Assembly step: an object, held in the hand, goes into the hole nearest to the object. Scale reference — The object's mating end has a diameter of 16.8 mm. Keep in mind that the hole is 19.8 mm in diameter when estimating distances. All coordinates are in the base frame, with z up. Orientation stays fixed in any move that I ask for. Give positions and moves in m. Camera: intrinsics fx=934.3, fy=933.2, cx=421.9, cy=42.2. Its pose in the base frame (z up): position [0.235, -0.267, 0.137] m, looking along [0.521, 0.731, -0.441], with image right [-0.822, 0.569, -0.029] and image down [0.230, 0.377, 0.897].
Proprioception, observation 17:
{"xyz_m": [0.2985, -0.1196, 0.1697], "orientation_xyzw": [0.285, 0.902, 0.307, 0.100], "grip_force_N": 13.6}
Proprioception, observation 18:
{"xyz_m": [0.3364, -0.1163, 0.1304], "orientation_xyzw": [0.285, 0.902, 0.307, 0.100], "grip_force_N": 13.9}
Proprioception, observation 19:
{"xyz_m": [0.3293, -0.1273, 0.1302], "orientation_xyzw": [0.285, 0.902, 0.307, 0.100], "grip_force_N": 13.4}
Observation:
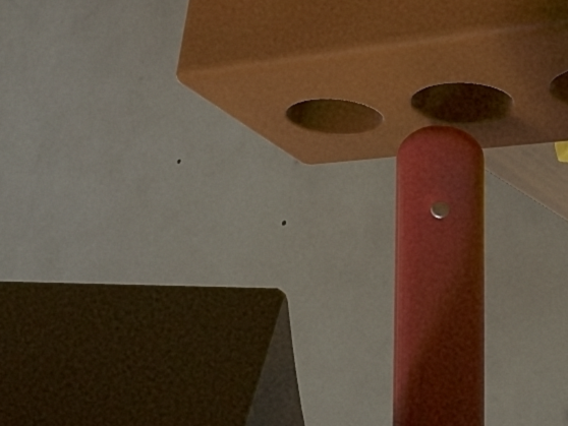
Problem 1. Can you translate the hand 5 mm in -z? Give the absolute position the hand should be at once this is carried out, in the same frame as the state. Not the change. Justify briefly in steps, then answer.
Now at [0.3293, -0.1273, 0.1302]
Move by [0.0000, 0.0000, -0.0050]
x: 0.3293 + 0.0000 = 0.3293
y: -0.1273 + 0.0000 = -0.1273
z: 0.1302 - 0.0050 = 0.1252
So: [0.3293, -0.1273, 0.1252]
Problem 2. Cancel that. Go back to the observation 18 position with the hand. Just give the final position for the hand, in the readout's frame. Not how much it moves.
[0.3364, -0.1163, 0.1304]
